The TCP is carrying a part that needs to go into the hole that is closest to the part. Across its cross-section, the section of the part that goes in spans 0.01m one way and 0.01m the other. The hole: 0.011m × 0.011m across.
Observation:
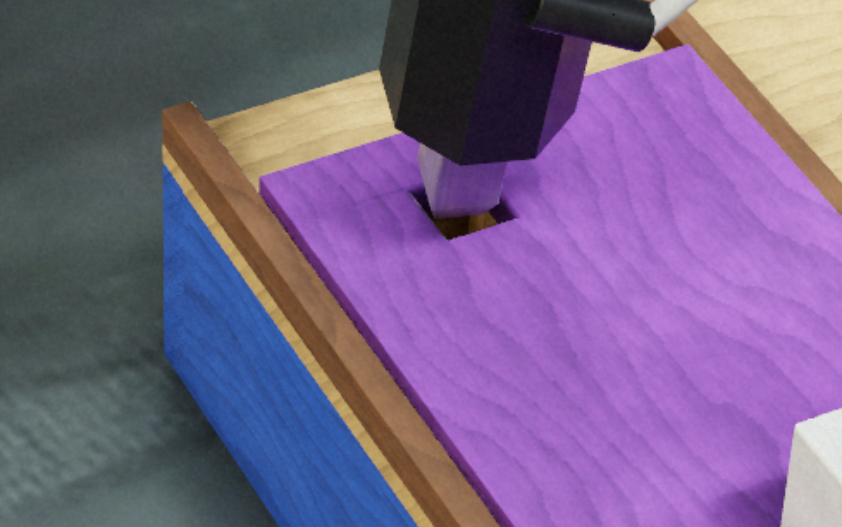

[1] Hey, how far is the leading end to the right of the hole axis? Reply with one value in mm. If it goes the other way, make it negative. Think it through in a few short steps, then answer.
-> Leading end at (453, 198), hole at (463, 202)
Gap along the axis ≈ 1.6 mm
Pushed straight in, it lands at (453, 206)
Its miss has a component of 9.5 px to the left
Scale that way ≈ 6.88 px/mm
Offset = 9.5 / 6.88 = 1.4 mm
Final answer: -1.4
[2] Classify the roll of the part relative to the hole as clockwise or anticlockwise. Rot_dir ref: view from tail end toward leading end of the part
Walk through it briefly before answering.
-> Across its leading end, its midline runs from (426, 200) to (480, 195)
Matched to the hole, that would run from (428, 206) to (478, 190)
So it's rolled about 14° clockwise
Final answer: clockwise
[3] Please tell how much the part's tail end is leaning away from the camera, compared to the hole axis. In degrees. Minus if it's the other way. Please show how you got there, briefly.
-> Leading end at (453, 198)
30 mm back along its center line: (482, 64)
If it were straight, that would be at (462, 37)
The difference has a component of 22.7 px nearer to the camera
At about 4.52 px/mm, that's 22.7 / 4.52 = 5.0 mm
Its tail end leans asin(5.0 / 30) = 10° that way, so its leading end points further from the camera
Final answer: -10
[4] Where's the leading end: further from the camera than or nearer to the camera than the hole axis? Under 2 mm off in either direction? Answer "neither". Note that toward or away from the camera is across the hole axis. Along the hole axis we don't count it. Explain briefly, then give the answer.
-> Leading end at (453, 198), hole at (463, 202)
Gap along the axis ≈ 1.6 mm
Pushed straight in, it lands at (453, 206)
Its miss has a component of 4.7 px nearer to the camera
Scale that way ≈ 4.54 px/mm
Offset = 4.7 / 4.54 = 1.0 mm
Final answer: neither
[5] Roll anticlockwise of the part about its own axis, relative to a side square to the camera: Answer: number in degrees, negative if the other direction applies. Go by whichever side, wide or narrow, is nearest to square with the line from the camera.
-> 22
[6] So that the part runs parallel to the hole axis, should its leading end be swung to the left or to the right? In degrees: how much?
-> right, 6 degrees
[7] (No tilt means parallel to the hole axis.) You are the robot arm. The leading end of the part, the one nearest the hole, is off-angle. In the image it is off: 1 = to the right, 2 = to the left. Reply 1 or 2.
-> 2
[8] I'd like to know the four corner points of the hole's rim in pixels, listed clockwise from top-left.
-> (408, 189), (479, 167), (517, 215), (446, 238)
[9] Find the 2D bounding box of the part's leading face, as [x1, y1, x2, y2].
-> [420, 174, 487, 222]
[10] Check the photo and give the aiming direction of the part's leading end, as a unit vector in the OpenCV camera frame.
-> [-0.11, 0.63, 0.77]
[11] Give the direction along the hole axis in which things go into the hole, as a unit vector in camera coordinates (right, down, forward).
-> [-0.02, 0.76, 0.65]
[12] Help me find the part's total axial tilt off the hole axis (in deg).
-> 11 degrees
